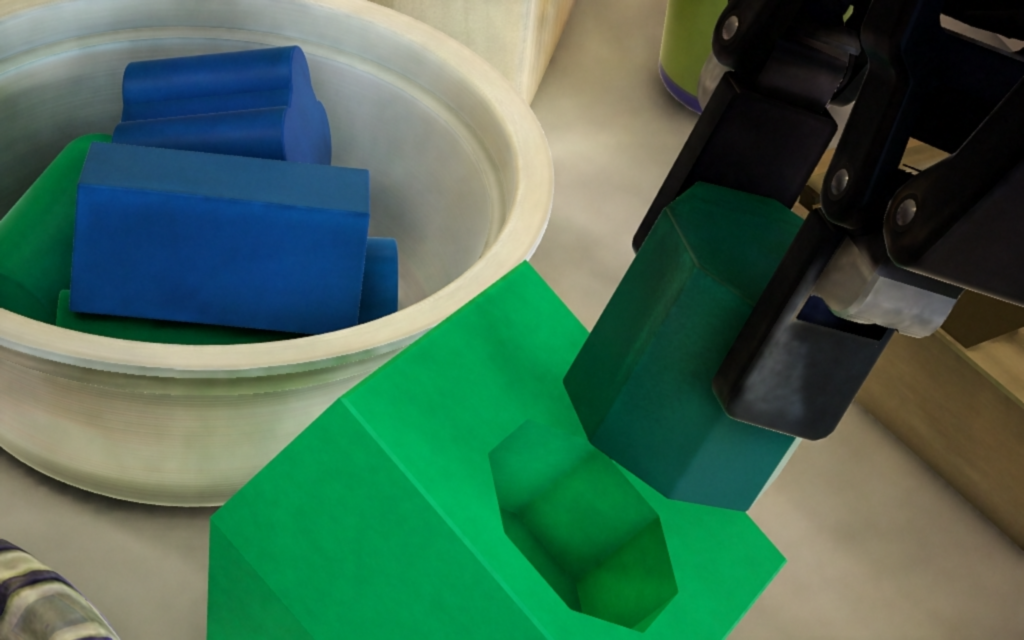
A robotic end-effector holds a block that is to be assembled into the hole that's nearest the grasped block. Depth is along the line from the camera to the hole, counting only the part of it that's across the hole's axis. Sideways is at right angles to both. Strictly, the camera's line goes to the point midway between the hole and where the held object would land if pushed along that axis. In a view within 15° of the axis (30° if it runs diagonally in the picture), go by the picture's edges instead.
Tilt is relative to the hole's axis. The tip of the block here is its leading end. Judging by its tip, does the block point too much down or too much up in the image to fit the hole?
down
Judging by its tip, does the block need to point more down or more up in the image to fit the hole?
up
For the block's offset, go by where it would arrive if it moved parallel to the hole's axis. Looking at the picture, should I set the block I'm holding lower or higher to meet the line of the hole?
lower
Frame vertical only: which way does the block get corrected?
Toward the bottom
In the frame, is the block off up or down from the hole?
up
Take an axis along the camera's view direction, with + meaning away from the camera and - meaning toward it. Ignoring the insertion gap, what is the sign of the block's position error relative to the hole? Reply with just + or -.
+
